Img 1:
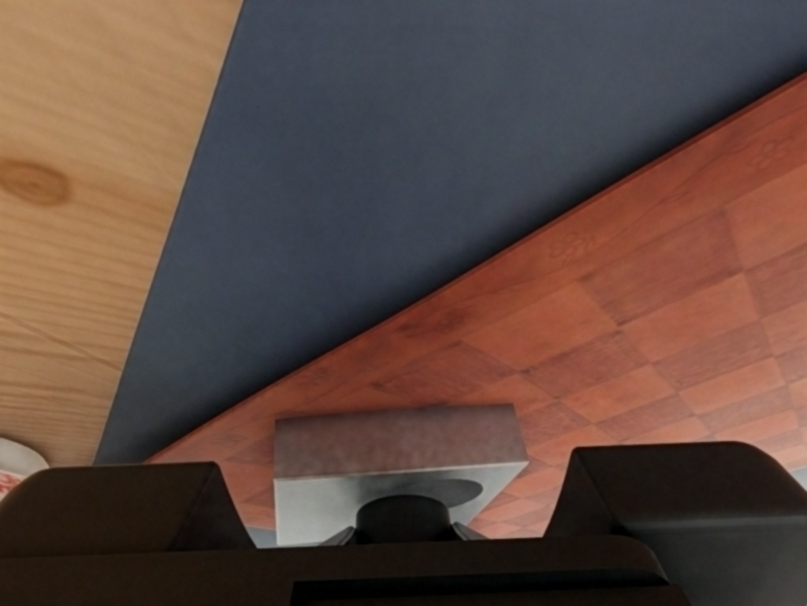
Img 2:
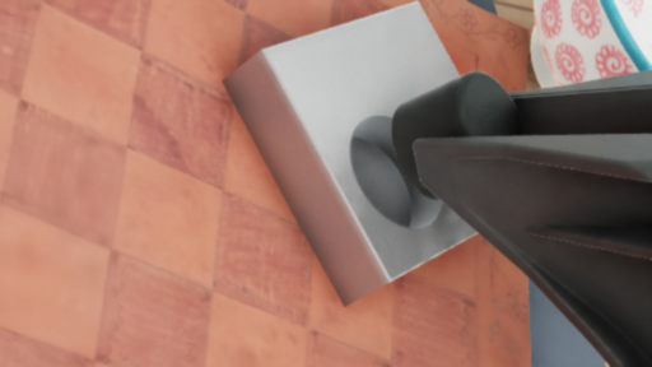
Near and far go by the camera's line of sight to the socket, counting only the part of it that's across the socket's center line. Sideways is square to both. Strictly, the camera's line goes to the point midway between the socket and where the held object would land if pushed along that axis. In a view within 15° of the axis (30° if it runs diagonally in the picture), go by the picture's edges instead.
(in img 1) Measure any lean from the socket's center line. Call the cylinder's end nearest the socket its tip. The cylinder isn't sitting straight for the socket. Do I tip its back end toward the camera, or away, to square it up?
Away
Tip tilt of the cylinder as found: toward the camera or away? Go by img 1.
As found, the tip is tilted 9° away from the camera.
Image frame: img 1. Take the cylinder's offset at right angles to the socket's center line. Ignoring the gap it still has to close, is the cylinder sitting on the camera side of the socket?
Yes
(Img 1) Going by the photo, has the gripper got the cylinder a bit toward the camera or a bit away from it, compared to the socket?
A bit toward the camera, 1 mm.
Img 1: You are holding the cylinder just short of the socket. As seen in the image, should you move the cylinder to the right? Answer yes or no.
Yes
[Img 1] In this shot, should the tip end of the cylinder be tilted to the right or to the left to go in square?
It should be tilted to the left.
